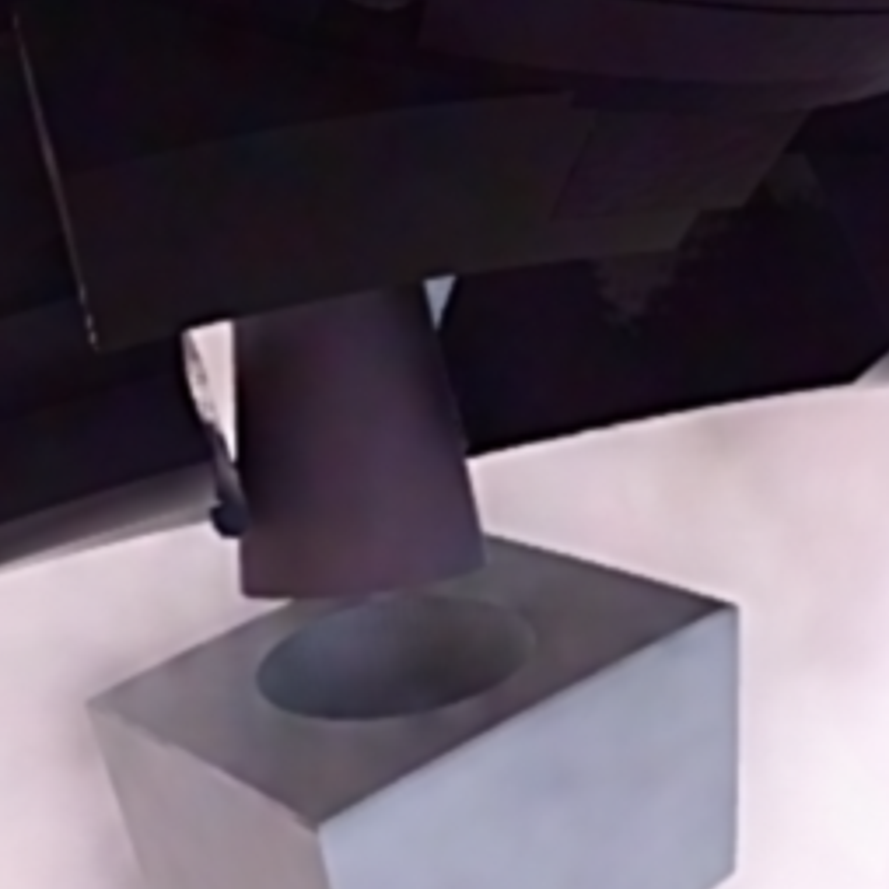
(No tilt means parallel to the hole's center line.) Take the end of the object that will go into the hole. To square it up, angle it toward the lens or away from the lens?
Away from the lens
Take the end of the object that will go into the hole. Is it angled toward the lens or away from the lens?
Toward the lens
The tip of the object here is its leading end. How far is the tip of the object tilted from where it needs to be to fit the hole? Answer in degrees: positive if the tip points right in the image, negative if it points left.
-3°
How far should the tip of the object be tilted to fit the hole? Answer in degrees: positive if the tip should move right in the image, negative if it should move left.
+3°
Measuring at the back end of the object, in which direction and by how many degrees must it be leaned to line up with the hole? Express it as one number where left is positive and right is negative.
+3°
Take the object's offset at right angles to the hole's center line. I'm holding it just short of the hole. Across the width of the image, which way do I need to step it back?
To the right.
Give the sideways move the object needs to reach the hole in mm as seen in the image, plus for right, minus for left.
+1.9 mm
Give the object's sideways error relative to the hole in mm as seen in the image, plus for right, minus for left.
-1.9 mm
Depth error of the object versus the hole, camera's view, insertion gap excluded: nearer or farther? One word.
farther
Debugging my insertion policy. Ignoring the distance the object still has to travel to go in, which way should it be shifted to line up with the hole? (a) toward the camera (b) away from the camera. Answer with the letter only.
a
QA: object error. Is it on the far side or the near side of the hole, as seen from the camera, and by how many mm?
Far side, 1.7 mm
